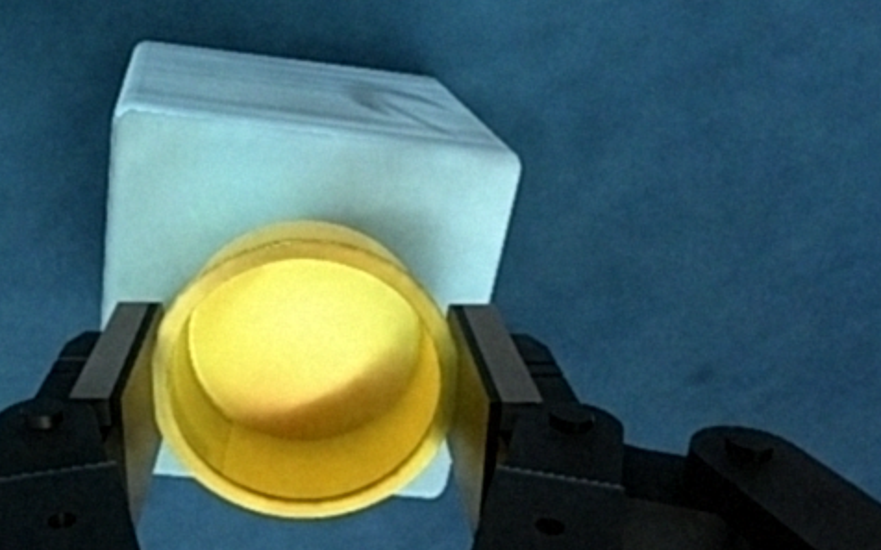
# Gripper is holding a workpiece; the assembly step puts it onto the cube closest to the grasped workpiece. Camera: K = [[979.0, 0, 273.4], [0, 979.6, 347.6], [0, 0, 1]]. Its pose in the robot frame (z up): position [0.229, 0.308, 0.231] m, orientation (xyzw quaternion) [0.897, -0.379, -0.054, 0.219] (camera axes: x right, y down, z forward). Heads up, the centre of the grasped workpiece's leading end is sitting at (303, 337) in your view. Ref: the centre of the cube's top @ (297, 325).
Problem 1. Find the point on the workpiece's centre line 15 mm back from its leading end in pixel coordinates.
(303, 377)

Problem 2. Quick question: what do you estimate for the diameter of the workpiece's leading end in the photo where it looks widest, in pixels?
248 px

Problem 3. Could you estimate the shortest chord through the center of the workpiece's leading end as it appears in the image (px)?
224 px

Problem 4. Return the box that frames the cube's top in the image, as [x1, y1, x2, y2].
[92, 107, 528, 501]

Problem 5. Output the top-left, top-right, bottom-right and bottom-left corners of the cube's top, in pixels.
(116, 107), (528, 156), (442, 501), (92, 475)

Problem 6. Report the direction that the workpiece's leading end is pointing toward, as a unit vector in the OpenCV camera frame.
[0.03, -0.43, 0.90]

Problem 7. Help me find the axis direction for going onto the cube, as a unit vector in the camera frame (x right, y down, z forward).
[-0.07, -0.43, 0.90]

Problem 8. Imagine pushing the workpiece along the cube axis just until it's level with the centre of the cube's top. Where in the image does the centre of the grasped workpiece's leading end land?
(297, 308)

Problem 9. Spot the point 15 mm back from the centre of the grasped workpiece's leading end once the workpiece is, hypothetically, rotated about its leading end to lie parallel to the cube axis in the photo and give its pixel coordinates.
(313, 378)

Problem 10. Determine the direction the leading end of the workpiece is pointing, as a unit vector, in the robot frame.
[0.06, -0.07, -1.00]

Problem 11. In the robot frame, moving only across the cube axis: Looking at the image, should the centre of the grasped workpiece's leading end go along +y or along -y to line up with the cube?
-y

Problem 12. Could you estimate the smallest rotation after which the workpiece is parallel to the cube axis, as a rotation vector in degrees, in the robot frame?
[4, 4, 0]

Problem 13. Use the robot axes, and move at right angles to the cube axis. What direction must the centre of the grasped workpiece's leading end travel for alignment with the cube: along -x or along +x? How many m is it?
-x, 0.002 m

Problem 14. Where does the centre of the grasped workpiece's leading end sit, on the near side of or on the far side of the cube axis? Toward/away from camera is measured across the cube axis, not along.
near side

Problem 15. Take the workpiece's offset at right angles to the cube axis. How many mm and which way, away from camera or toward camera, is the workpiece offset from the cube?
3 mm toward the camera.

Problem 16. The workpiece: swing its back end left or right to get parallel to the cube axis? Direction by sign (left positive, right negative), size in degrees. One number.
-5.3

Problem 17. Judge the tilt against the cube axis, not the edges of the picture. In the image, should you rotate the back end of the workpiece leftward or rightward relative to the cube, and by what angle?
Rightward, 5.3°

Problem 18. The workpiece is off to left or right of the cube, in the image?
Right

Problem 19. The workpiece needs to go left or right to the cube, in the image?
Left

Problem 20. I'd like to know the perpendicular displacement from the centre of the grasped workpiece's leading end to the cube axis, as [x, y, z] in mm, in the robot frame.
[-2.3, -2.4, 0.0]
